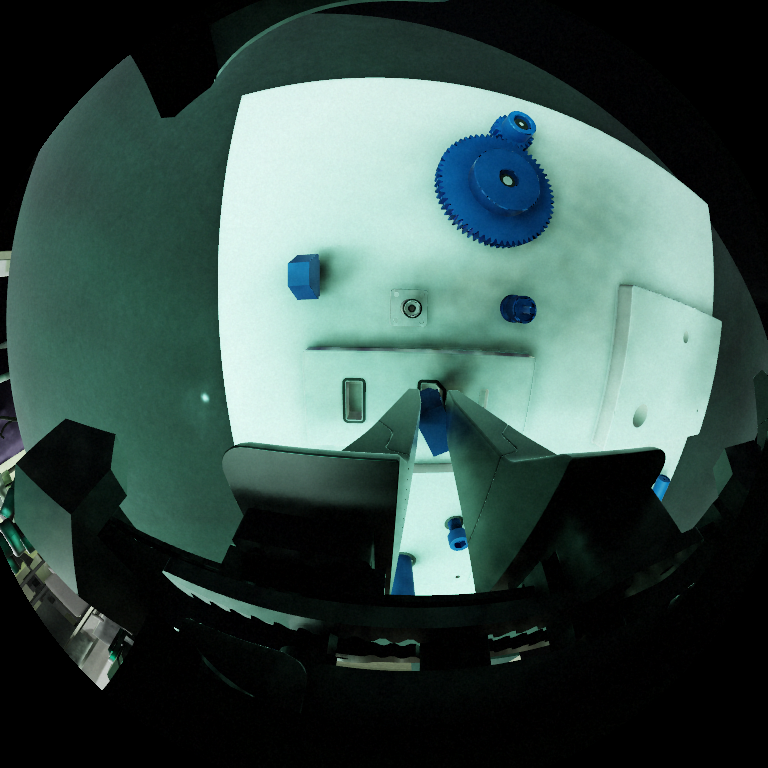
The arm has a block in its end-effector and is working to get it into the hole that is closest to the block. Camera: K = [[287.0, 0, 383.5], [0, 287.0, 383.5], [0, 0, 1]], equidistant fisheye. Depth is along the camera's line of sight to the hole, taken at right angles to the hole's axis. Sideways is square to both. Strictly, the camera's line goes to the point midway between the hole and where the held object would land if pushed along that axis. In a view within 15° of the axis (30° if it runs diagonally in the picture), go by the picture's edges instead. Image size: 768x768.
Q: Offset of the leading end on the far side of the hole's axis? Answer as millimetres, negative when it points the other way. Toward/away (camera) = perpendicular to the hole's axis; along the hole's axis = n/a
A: -0.5
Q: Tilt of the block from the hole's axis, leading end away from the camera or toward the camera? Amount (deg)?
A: Toward, 3.5°
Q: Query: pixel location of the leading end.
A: (432, 403)
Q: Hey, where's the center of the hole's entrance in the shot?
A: (431, 402)
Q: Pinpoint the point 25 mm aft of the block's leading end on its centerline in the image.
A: (437, 430)
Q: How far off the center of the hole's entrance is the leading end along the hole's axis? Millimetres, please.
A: 2.9 mm
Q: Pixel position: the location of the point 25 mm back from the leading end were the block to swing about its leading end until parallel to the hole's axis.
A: (442, 425)
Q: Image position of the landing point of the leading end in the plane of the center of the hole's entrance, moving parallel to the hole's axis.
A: (431, 401)
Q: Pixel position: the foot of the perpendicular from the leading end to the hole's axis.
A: (432, 404)
